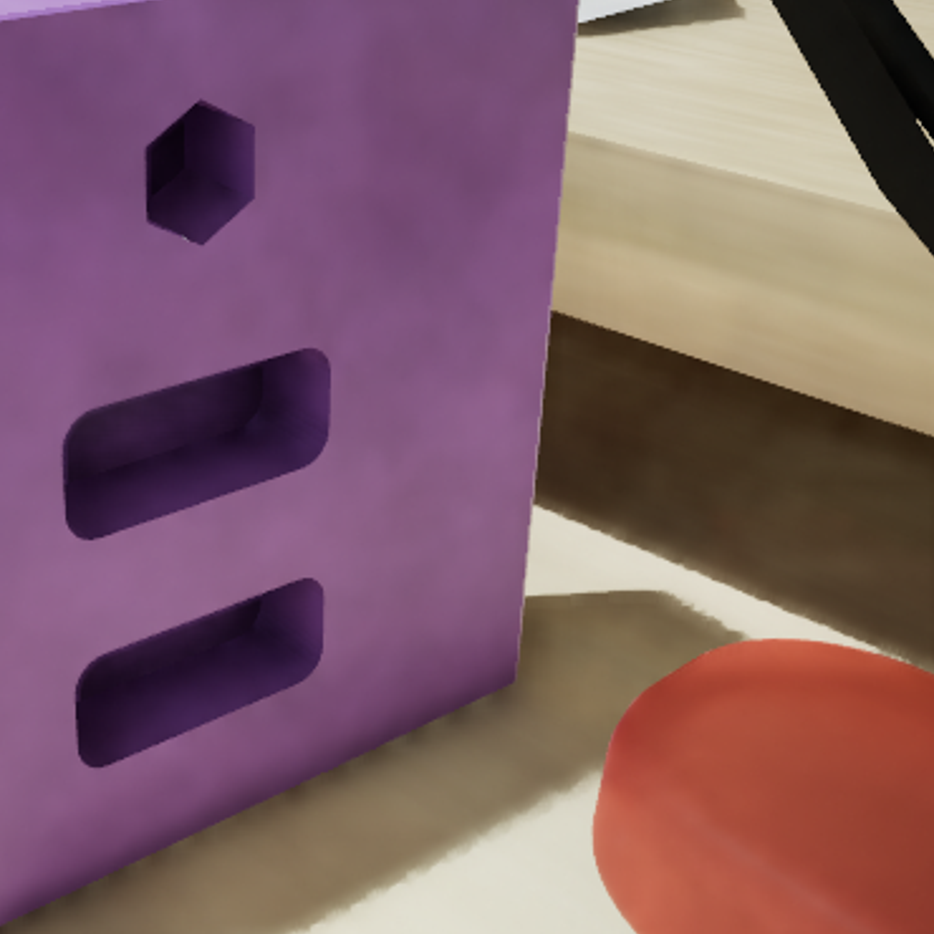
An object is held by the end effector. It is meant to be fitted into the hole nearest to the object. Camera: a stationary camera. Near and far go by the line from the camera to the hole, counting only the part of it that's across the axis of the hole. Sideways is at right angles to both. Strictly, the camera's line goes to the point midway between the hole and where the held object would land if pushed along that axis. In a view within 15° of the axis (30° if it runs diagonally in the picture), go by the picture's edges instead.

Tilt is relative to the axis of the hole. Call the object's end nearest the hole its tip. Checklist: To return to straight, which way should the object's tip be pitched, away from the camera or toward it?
The tip should be pitched 7° away from the camera.
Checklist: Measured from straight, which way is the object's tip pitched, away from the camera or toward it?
The tip is pitched 7° toward the camera.
